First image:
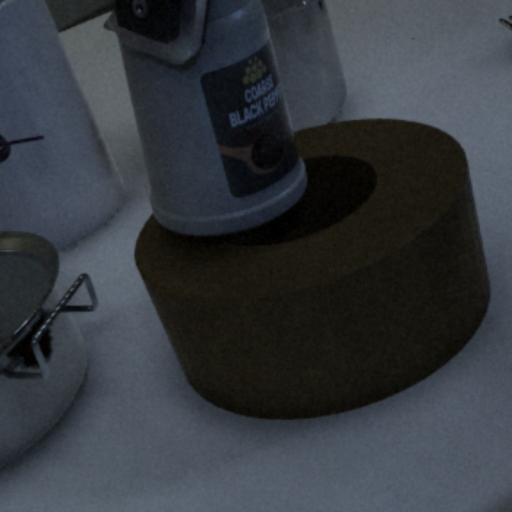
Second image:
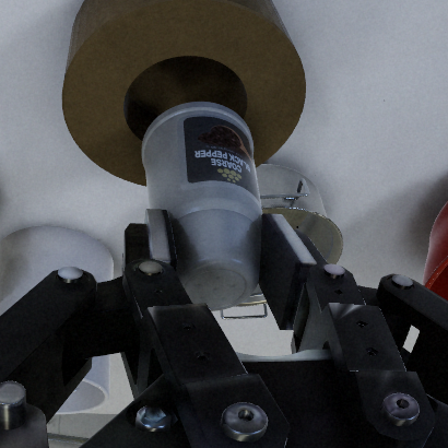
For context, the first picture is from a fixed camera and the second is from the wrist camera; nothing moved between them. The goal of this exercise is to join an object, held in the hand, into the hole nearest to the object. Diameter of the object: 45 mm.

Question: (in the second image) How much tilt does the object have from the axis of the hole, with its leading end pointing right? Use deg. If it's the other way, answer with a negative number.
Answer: 0
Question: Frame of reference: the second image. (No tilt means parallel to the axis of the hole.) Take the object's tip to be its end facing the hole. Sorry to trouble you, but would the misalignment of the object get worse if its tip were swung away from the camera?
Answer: Yes
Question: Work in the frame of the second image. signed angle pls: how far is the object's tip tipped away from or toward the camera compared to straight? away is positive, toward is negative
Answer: +7°
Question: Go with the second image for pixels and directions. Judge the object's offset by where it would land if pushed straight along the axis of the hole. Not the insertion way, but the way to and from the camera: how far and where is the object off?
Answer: 17 mm too far from the camera
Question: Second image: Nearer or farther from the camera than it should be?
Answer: farther
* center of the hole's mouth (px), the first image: (292, 198)
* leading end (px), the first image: (229, 196)
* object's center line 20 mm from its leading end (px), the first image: (215, 132)
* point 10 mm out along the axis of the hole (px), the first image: (282, 167)
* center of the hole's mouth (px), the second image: (185, 108)
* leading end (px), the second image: (197, 147)
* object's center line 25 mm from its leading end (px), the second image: (202, 187)
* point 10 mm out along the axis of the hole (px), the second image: (188, 124)
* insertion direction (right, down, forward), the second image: [0.02, -0.72, 0.70]
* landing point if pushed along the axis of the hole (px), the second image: (195, 138)
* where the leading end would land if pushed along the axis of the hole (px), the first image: (235, 212)
